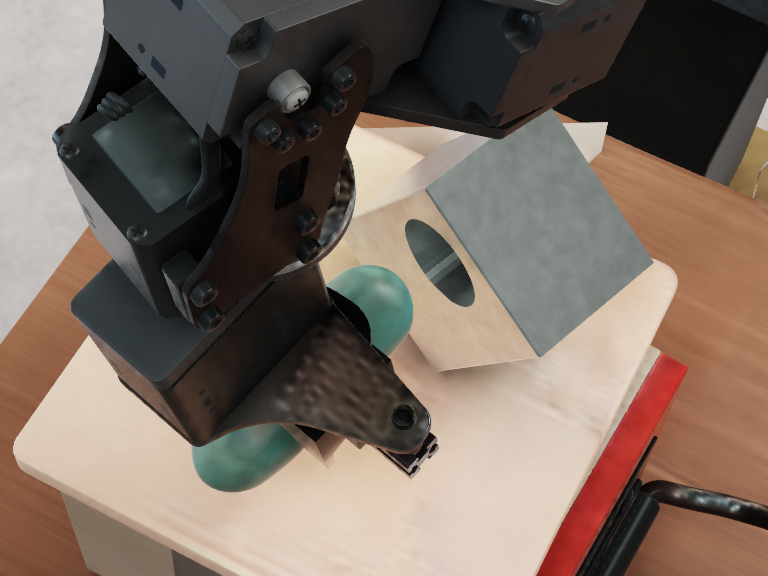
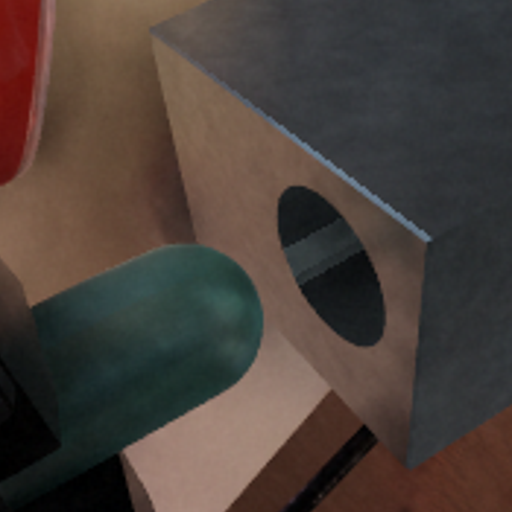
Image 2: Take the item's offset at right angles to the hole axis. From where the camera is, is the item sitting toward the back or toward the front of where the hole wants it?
front
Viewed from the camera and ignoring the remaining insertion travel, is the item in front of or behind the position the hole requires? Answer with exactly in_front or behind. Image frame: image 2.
in_front
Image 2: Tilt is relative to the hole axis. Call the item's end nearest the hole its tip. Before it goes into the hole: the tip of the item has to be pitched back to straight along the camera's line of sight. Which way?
Away from the lens
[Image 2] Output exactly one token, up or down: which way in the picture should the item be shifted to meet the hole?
down
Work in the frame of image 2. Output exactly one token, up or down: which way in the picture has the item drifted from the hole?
up
